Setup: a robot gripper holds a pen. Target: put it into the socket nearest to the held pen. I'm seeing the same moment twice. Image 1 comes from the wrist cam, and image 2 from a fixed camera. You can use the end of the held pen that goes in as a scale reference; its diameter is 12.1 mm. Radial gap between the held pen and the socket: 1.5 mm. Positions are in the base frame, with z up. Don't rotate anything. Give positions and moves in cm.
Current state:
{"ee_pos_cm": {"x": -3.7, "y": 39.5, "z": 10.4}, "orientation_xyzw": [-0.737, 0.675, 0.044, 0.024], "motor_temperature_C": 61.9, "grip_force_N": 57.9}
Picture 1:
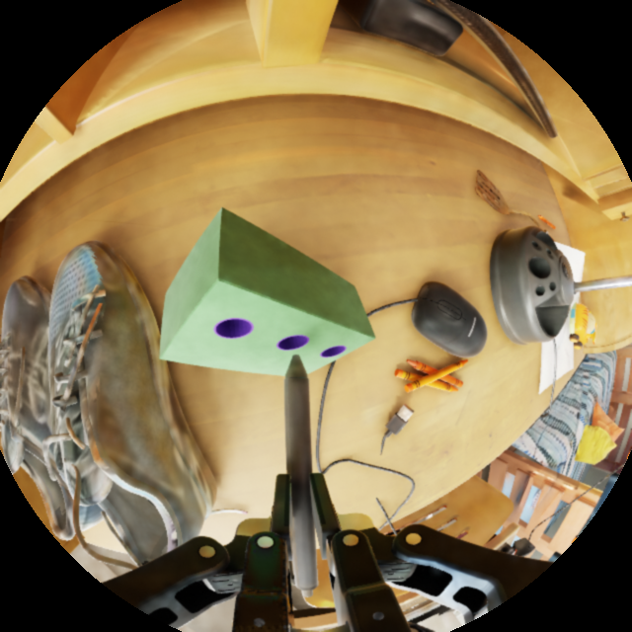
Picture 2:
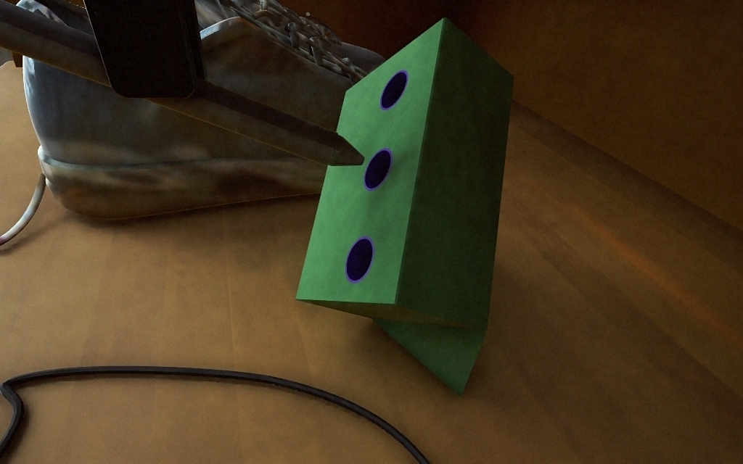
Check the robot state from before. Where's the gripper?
{"x": -3.7, "y": 39.5, "z": 10.4}
